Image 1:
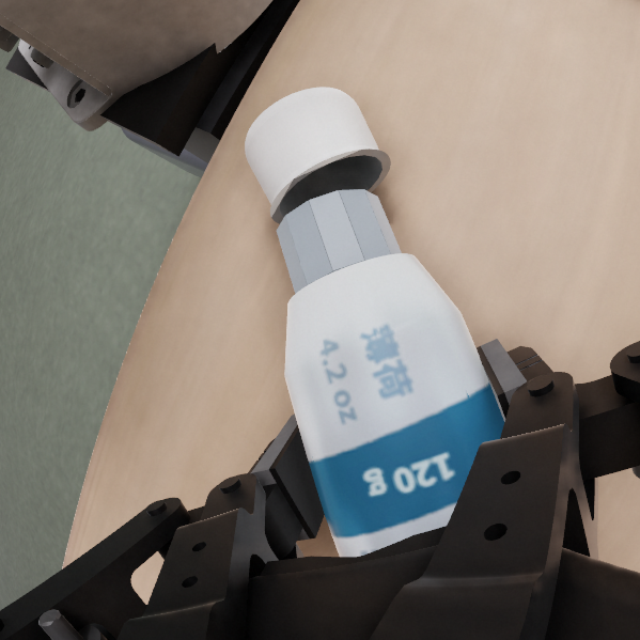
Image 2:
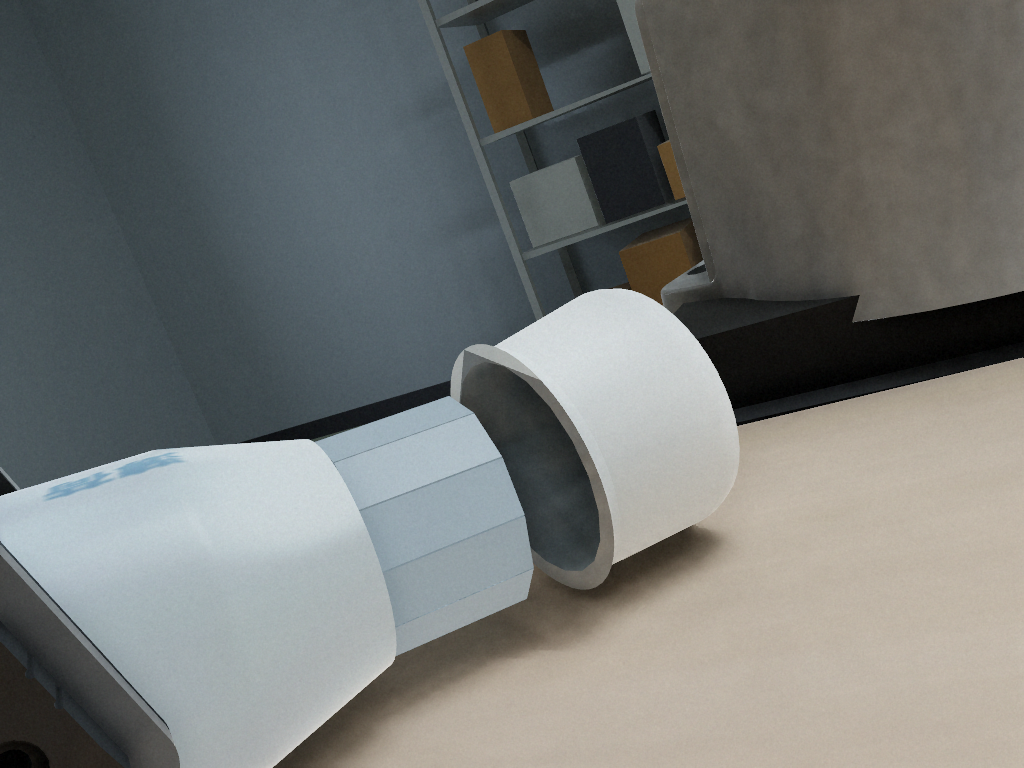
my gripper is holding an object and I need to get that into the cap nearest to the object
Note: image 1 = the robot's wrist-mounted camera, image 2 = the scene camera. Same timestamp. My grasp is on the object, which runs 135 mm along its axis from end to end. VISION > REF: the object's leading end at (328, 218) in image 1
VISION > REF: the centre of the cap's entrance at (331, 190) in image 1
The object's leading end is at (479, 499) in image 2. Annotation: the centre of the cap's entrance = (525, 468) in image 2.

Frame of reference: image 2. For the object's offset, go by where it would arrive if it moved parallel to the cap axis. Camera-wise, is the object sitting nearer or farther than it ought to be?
farther
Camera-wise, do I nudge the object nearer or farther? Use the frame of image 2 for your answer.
nearer
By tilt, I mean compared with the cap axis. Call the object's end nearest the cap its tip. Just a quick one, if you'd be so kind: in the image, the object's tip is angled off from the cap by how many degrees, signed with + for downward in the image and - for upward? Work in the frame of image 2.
+7°
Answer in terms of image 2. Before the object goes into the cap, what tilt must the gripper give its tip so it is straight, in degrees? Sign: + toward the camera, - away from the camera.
-3°
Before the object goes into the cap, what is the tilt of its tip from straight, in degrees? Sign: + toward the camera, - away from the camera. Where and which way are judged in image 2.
+3°
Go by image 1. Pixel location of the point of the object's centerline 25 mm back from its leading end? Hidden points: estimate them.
(355, 294)
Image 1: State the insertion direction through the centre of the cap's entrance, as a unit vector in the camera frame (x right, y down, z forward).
[-0.41, -0.85, 0.32]
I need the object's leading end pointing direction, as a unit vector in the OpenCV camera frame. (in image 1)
[-0.31, -0.86, 0.41]
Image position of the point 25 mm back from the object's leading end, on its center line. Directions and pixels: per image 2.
(322, 559)
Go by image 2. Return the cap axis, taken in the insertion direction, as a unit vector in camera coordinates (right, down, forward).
[0.80, -0.40, 0.44]
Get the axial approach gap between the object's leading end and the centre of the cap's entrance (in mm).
6.5
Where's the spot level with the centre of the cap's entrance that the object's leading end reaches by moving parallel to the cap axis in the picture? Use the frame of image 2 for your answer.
(514, 480)
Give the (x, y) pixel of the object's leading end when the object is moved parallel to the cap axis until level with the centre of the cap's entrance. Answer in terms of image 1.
(319, 201)
